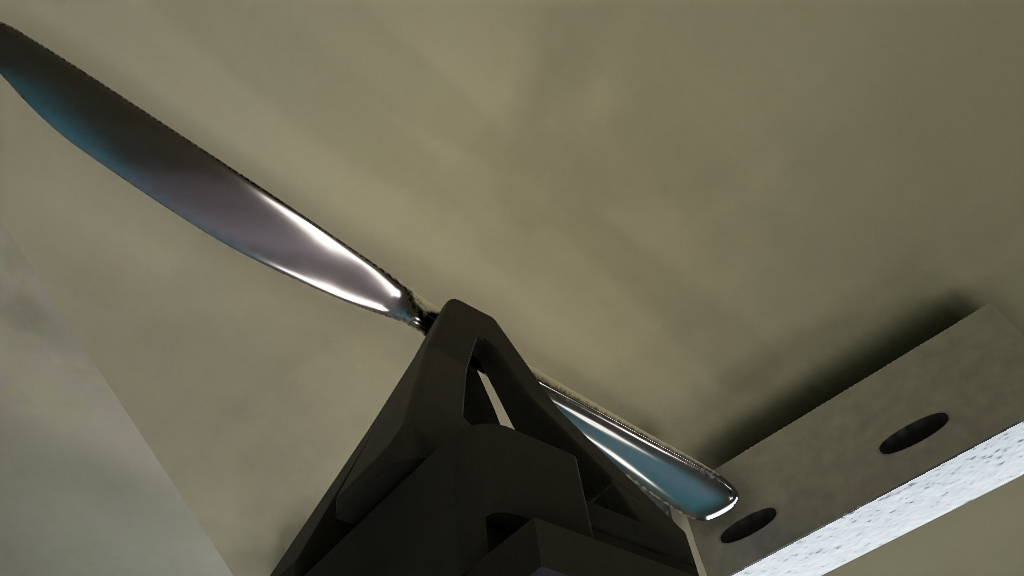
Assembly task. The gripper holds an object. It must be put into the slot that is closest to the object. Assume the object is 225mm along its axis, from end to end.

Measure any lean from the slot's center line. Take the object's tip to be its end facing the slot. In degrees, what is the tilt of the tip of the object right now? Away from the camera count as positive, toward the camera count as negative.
-13°

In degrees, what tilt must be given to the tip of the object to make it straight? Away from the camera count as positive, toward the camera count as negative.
+13°

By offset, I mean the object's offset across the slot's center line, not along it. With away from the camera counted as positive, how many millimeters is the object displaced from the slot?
5.5 mm
